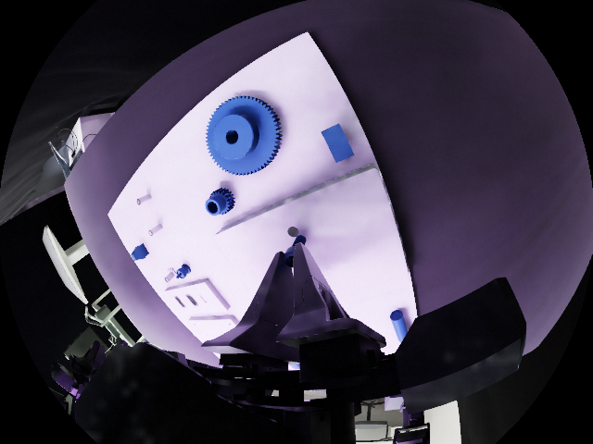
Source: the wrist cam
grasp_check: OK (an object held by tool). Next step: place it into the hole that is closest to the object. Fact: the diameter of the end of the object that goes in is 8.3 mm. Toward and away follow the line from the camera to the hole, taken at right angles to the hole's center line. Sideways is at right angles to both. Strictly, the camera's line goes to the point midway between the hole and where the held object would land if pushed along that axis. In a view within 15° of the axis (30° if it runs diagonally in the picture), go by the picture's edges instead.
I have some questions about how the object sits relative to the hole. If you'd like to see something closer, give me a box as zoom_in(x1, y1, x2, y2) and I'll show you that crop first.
zoom_in(260, 200, 360, 300)
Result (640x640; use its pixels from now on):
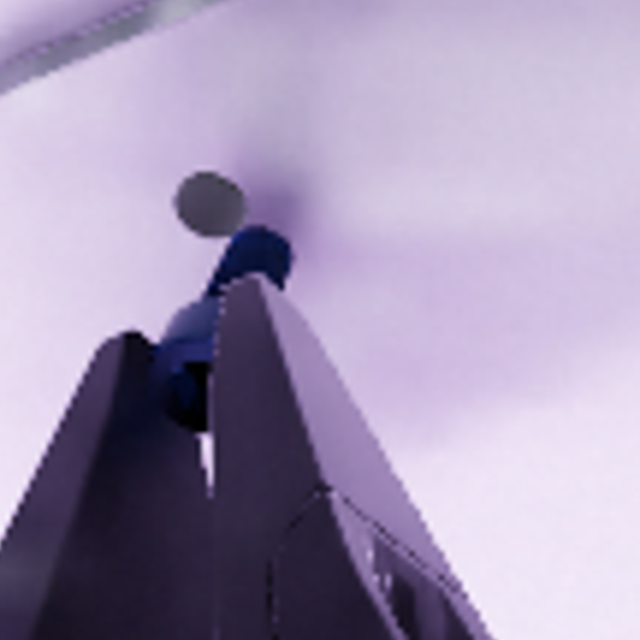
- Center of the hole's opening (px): (210, 206)
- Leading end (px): (260, 254)
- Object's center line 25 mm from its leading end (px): (210, 369)
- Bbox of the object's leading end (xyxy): [226, 224, 293, 284]
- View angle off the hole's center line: 31 deg
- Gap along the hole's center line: 2.0 mm
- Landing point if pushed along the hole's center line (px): (263, 246)
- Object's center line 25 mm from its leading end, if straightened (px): (209, 372)
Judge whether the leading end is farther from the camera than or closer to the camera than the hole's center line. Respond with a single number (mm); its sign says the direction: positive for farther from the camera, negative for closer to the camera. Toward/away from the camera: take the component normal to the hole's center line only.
2.0
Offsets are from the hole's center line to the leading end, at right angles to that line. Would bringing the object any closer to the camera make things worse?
No
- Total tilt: 1 deg
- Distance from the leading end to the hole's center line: 8.2 mm
